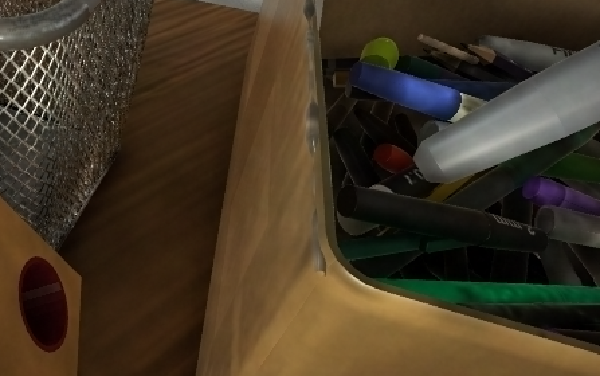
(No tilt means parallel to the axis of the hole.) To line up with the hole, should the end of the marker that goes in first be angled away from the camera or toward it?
toward
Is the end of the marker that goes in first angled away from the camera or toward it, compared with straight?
away
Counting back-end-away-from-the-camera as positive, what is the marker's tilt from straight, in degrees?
-10 degrees
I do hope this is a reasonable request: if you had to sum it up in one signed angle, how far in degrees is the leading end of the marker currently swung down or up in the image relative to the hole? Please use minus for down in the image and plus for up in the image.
-10°
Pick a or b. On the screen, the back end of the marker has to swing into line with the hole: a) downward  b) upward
a
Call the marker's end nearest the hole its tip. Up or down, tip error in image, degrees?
Down 10°
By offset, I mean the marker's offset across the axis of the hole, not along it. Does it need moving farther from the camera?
No.
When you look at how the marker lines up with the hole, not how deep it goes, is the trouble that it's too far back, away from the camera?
Yes
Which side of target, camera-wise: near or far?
Far.
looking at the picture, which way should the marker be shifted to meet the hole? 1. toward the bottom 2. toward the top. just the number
1
